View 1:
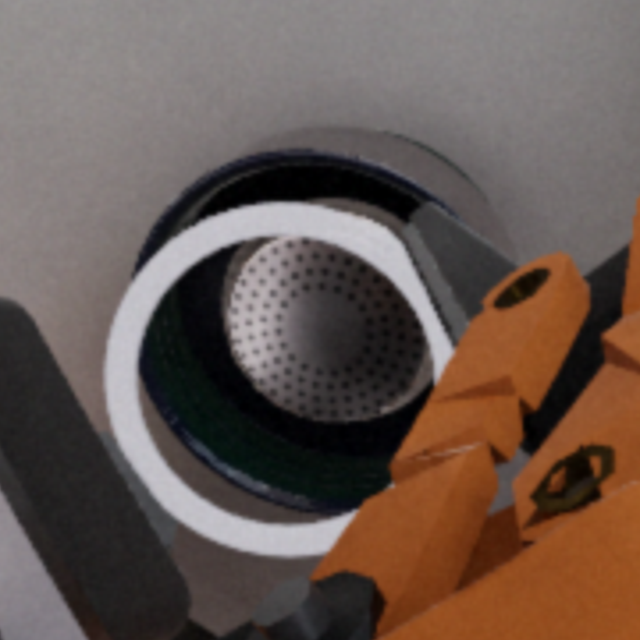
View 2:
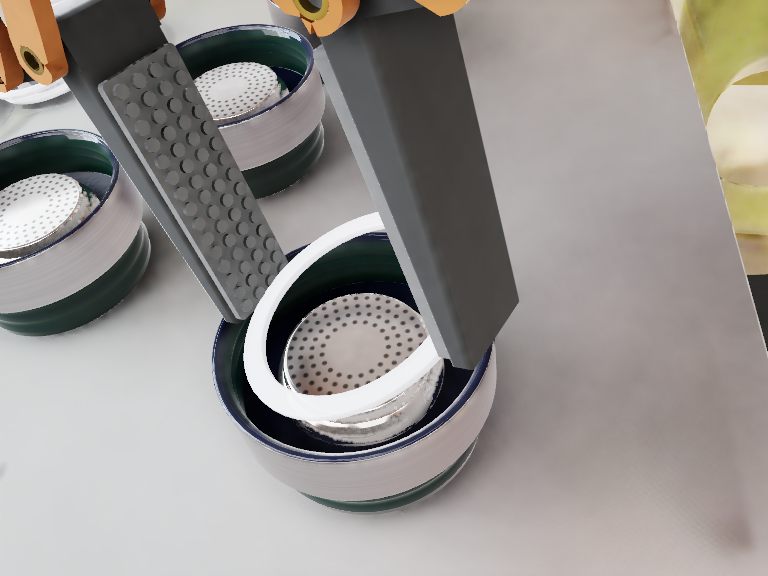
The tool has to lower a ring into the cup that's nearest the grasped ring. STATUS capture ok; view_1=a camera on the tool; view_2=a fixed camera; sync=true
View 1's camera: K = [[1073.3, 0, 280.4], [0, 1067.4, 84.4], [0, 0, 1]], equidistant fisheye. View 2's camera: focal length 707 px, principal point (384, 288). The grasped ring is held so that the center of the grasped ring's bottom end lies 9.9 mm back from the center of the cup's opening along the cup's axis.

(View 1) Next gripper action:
Swing the ring's rear end 9° to the left and 16° toward the bottom of the picture, pivoting on its leading end. Shift the ring 2.2 mm to the right and 2.7 mm toward the top of the picture. Then slide it straight in.

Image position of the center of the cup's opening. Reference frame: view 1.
(313, 345)

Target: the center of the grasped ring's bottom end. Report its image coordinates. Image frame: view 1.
(283, 383)

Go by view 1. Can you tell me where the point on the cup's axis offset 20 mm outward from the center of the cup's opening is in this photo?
(278, 397)

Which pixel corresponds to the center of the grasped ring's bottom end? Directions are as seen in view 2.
(356, 307)

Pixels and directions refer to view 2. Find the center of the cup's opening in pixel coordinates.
(350, 331)

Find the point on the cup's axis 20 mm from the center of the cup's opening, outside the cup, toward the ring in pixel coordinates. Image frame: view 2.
(333, 276)

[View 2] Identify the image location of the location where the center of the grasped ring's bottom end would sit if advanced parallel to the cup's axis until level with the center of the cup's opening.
(363, 333)

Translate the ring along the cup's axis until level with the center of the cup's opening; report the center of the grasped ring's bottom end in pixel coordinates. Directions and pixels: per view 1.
(300, 358)

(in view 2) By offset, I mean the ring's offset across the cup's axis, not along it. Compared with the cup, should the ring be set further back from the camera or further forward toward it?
Further back

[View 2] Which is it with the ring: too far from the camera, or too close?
Too close to the camera, 1.8 mm.
